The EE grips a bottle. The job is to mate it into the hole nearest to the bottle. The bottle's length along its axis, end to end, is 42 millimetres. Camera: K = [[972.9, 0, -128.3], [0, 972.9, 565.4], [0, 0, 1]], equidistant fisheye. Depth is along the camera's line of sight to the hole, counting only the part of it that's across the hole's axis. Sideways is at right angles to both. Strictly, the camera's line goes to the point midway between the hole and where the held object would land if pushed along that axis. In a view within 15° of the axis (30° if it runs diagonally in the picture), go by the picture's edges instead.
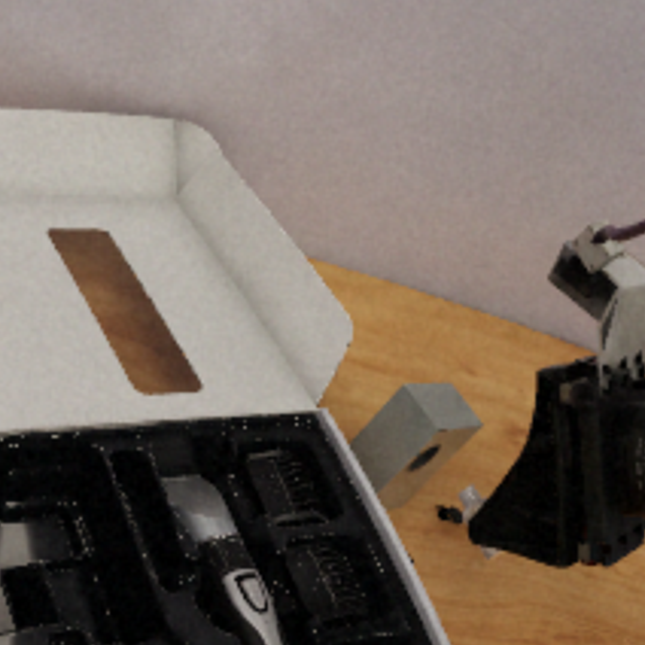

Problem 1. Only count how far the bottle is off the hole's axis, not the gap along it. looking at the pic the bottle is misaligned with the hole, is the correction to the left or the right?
to the left
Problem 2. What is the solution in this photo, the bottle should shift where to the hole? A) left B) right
A
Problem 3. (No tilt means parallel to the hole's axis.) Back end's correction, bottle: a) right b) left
a
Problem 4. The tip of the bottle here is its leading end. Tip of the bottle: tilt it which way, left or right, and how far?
5° to the left
